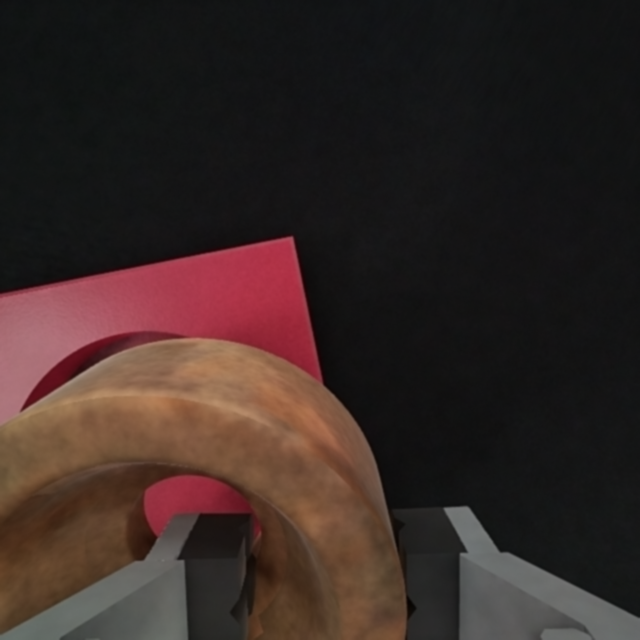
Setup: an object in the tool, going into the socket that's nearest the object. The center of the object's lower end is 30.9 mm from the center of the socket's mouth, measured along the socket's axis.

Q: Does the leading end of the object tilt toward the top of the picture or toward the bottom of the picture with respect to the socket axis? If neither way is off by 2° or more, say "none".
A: up

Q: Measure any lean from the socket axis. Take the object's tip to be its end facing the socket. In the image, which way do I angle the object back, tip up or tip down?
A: Tip down

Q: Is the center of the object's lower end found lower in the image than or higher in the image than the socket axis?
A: higher

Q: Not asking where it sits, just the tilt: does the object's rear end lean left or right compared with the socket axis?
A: left

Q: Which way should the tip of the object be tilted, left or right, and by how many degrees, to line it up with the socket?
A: Left, 2 degrees

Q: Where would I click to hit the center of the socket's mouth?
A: (147, 468)

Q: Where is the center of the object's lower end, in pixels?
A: (205, 506)

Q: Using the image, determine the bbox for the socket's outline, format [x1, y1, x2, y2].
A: [6, 331, 285, 605]

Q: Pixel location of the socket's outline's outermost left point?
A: (6, 470)

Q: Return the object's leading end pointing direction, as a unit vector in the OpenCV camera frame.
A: [0.00, -0.21, 0.98]

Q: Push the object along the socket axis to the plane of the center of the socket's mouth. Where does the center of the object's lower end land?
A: (228, 463)

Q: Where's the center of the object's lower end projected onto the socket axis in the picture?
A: (99, 514)
